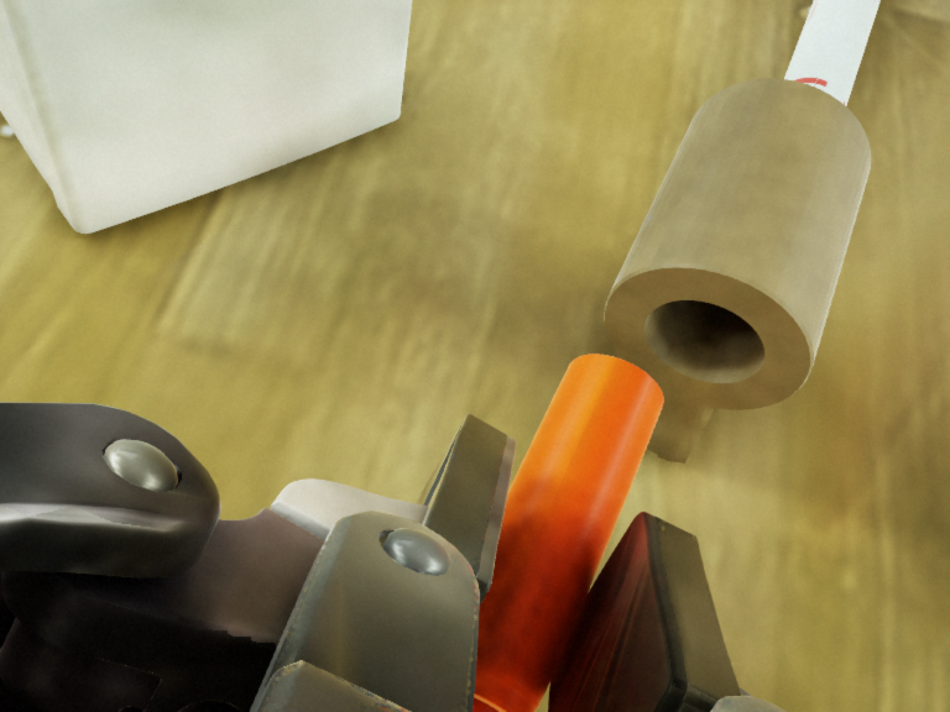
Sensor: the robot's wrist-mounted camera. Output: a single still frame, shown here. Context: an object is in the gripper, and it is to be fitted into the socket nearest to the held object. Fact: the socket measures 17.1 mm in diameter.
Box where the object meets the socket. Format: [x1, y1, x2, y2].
[350, 130, 930, 710]
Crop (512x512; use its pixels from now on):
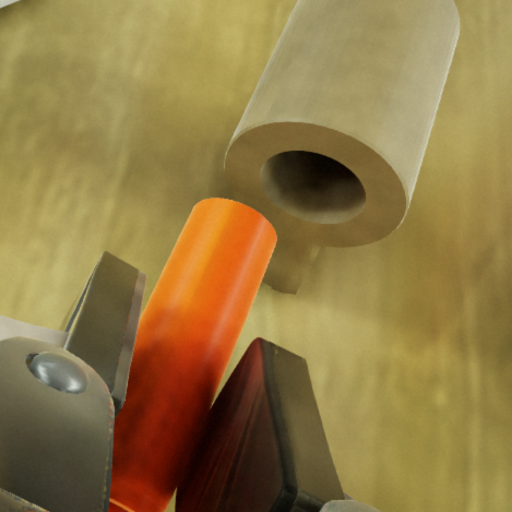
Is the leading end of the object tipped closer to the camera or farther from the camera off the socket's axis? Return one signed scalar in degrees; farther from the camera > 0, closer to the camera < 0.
-4
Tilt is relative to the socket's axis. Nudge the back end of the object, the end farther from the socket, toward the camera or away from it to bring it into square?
Toward the camera
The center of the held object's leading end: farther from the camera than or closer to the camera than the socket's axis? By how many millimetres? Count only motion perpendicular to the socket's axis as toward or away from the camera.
farther, 2 mm
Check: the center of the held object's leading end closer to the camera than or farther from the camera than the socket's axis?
farther
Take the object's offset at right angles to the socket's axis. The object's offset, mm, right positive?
-9 mm
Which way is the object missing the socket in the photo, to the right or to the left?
It's missing it to the left.
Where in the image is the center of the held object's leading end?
(234, 225)
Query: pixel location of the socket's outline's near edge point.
(326, 156)
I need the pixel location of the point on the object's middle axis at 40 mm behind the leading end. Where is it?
(131, 460)
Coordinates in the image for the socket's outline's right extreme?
(363, 208)
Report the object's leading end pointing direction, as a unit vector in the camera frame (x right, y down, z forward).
[0.42, -0.77, 0.49]
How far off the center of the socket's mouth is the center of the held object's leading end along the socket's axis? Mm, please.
11 mm
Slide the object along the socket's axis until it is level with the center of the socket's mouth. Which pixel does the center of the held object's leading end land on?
(256, 175)
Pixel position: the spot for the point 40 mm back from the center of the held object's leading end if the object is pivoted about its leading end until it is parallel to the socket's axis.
(133, 455)
